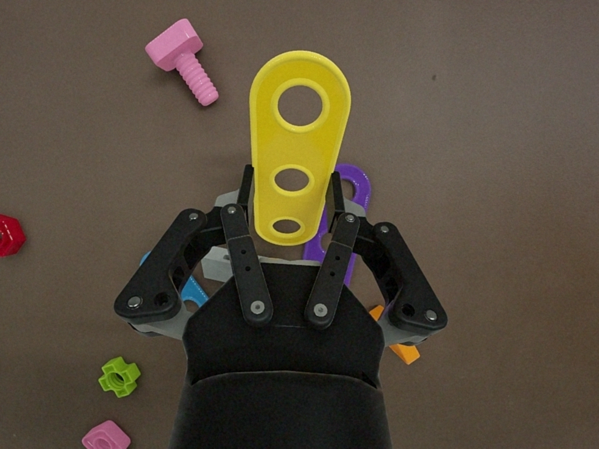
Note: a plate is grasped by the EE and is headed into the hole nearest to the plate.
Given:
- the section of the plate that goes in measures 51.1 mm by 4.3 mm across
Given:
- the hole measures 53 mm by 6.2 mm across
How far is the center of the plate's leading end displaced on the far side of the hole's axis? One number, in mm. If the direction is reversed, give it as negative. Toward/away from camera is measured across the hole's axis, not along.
-3
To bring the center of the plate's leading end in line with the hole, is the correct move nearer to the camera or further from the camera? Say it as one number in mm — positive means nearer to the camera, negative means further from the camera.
-3
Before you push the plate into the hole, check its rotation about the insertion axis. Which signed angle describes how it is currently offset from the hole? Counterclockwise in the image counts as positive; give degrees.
+12°
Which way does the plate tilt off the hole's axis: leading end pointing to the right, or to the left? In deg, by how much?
1° right
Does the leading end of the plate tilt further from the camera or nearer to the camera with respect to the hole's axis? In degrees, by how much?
13° further
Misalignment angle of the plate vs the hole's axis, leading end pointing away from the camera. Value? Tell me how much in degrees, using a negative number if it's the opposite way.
+13
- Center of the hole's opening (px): x=249, y=262
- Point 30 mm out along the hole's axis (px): x=249, y=239
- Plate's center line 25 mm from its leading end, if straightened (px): x=286, y=222
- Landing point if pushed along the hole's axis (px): x=282, y=265
